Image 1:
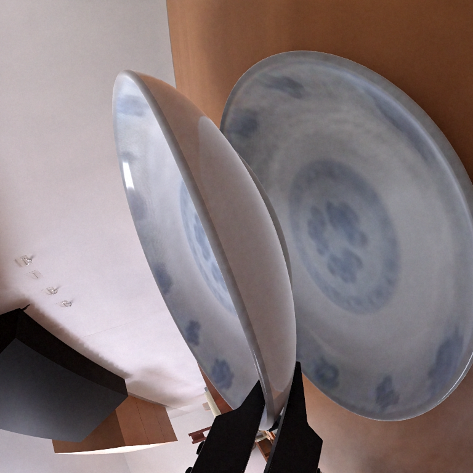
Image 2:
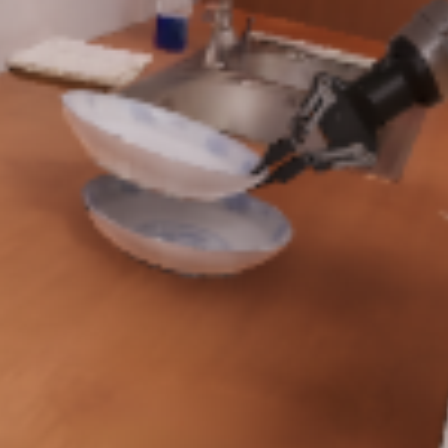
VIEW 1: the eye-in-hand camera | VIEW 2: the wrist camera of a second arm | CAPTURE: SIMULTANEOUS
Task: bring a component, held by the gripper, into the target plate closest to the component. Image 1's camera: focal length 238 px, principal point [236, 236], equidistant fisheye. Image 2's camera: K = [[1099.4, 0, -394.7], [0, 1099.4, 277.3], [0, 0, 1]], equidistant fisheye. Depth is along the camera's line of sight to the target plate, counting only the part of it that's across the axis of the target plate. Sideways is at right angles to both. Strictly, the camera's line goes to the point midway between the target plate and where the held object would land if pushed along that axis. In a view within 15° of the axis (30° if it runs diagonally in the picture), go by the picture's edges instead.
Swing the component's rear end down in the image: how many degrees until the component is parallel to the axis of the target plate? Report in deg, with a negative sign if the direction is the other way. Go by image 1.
-3
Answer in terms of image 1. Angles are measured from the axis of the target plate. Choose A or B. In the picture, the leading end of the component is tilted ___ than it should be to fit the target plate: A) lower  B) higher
B
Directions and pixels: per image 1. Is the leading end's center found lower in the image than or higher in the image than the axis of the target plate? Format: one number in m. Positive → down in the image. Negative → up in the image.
-0.0263
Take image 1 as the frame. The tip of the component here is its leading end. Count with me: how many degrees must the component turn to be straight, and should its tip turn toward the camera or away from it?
9 degrees, toward the camera.
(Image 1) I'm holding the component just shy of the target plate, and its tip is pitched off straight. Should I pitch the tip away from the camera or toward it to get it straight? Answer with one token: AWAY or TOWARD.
TOWARD
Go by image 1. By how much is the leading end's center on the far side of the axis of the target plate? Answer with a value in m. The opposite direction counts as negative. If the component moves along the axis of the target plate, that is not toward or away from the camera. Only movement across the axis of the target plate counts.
+0.0271
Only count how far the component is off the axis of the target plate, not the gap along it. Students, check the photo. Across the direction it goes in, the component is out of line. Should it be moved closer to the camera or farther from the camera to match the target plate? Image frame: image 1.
Closer
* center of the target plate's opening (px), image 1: [287, 262]
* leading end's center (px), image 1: [220, 239]
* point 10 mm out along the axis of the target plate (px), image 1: [271, 269]
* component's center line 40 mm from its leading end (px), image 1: [160, 263]
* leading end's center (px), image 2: [152, 173]
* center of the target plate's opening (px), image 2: [187, 207]
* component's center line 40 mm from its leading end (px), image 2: [165, 132]
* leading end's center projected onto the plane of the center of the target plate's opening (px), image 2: [148, 198]
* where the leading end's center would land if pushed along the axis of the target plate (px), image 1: [255, 227]
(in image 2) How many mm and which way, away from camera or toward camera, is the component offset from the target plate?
4.9 mm away from the camera.
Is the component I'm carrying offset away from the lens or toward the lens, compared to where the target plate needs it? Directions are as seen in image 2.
It's offset away from the lens.
